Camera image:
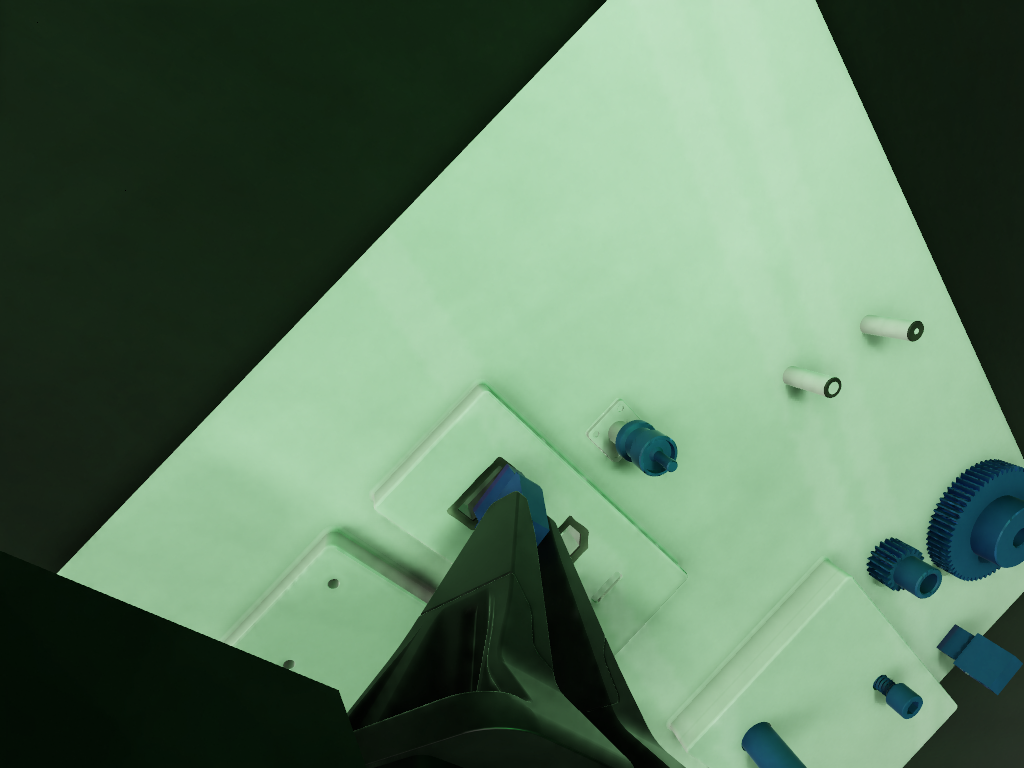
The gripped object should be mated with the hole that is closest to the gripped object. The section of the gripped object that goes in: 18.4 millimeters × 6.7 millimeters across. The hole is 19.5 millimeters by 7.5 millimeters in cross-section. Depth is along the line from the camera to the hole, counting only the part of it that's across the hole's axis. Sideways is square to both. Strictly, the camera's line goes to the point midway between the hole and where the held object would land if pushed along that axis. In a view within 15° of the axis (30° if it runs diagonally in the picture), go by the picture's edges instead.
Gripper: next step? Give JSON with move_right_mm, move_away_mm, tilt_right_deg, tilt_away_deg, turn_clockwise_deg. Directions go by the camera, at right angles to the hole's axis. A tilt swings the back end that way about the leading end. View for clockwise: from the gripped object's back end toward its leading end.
{"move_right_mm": -3.5, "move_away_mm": 0.1, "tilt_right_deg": -1, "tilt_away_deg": -4, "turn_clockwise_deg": 8}
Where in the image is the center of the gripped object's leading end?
(497, 490)
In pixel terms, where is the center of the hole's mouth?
(486, 493)
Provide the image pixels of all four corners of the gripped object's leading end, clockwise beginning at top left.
(506, 463), (522, 472), (488, 517), (472, 509)
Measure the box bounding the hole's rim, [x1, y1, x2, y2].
[457, 464, 515, 522]
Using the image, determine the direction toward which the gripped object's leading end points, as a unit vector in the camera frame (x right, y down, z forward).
[-0.33, -0.30, 0.90]
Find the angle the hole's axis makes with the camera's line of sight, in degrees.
31°
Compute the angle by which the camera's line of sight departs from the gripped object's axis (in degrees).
35°
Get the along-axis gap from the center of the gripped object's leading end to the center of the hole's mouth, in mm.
2 mm
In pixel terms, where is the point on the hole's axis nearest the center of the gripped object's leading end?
(487, 496)
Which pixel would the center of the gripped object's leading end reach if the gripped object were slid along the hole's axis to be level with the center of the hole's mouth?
(495, 488)
